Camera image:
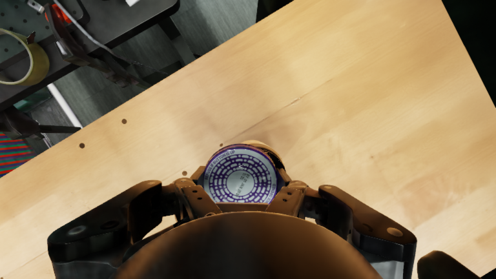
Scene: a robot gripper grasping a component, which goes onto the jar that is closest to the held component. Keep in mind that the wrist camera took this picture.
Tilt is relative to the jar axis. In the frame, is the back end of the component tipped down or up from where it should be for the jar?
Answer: down
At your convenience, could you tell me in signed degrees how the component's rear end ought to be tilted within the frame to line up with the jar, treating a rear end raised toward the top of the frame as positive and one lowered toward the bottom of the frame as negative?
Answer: +10°
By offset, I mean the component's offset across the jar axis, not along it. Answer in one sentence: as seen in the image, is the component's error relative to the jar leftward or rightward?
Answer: Its error is leftward.
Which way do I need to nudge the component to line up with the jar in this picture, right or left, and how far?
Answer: Right, 16 mm
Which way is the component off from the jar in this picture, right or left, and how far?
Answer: Left, 16 mm
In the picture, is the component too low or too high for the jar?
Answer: It's too high in the picture.
